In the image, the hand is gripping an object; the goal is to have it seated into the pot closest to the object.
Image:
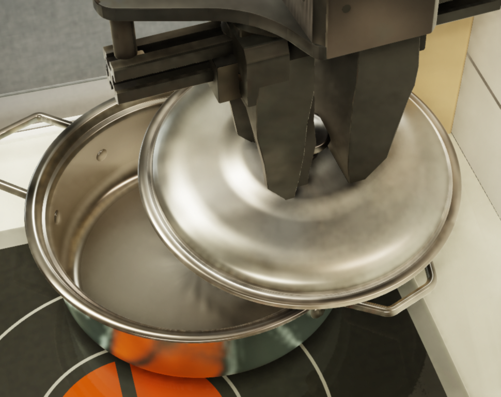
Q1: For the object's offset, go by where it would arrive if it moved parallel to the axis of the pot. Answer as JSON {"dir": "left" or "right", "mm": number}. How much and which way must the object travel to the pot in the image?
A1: {"dir": "left", "mm": 28.6}
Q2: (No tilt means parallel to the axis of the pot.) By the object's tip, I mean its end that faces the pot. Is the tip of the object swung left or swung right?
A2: It's swung left.
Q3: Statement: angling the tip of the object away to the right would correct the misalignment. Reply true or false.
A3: true
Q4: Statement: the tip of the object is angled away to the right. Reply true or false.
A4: false
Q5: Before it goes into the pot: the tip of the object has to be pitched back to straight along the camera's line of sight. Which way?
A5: Toward the lens
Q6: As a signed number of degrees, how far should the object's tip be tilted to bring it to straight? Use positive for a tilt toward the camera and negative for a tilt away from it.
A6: +5°
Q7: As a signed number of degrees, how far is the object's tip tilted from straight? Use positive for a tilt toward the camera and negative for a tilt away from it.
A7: -5°
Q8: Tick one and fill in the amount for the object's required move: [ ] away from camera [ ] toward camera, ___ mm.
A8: Toward camera, 1.3 mm
